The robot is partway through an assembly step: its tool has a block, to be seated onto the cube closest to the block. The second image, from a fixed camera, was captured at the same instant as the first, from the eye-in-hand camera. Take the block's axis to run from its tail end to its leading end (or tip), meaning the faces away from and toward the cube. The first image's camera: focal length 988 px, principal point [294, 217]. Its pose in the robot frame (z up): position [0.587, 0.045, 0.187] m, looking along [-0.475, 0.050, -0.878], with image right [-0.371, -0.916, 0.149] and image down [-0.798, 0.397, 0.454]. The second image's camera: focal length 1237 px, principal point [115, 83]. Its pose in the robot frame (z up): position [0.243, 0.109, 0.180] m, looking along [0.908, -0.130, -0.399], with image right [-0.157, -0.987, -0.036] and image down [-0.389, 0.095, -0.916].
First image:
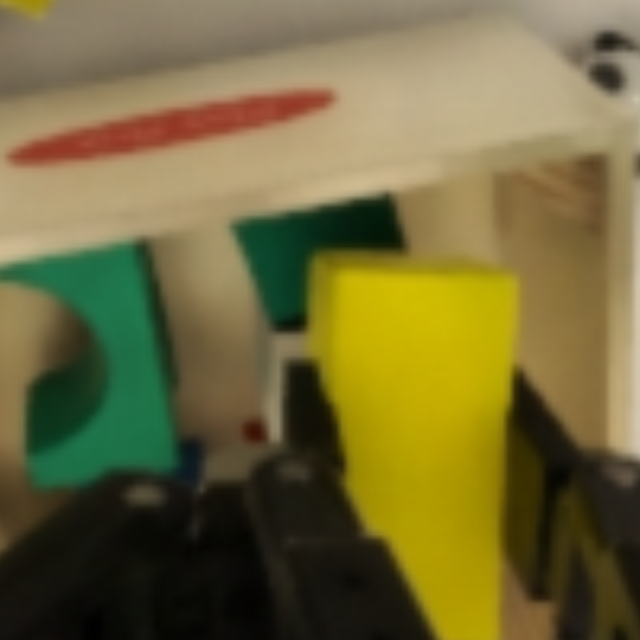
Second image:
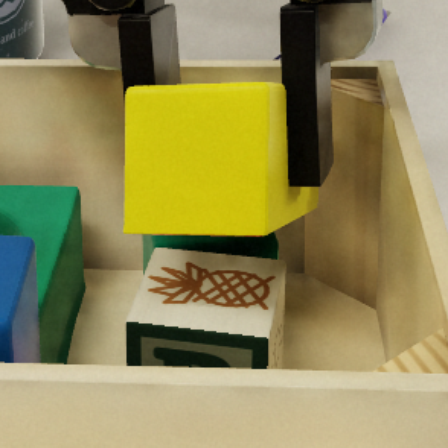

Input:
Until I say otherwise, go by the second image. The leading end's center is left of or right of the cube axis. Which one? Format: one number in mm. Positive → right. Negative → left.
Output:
4
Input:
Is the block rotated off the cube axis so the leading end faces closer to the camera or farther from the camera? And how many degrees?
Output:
Closer, 24 deg
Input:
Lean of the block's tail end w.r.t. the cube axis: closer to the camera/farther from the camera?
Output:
Farther
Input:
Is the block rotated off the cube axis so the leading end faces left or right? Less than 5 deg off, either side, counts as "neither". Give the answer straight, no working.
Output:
neither
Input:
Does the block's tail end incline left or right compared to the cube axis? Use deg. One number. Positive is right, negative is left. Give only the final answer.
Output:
-1
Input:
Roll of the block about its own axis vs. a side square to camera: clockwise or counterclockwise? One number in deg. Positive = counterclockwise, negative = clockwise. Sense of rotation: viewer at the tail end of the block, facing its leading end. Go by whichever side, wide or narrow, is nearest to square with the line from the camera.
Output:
-13
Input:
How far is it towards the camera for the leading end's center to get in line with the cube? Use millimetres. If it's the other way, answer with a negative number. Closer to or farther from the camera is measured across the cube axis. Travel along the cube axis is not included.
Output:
4
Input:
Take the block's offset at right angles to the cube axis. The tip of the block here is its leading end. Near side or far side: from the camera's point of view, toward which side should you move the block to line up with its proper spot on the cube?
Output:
Near side
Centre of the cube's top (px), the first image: [348, 391]
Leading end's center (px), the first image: [384, 414]
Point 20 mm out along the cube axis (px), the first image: [370, 459]
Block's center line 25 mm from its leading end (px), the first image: [407, 456]
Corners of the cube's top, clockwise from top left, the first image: [271, 330], [431, 320], [418, 446], [269, 458]
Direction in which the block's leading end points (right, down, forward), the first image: [-0.06, -0.06, 1.00]
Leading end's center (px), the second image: [228, 220]
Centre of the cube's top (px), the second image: [208, 288]
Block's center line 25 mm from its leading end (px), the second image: [226, 103]
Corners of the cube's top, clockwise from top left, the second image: [154, 244], [289, 258], [270, 338], [121, 320]
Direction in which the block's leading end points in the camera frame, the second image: [0.02, 1.00, -0.01]
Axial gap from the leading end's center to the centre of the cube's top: 14 mm
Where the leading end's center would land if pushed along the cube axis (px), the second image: [228, 277]
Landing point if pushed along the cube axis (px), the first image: [367, 368]
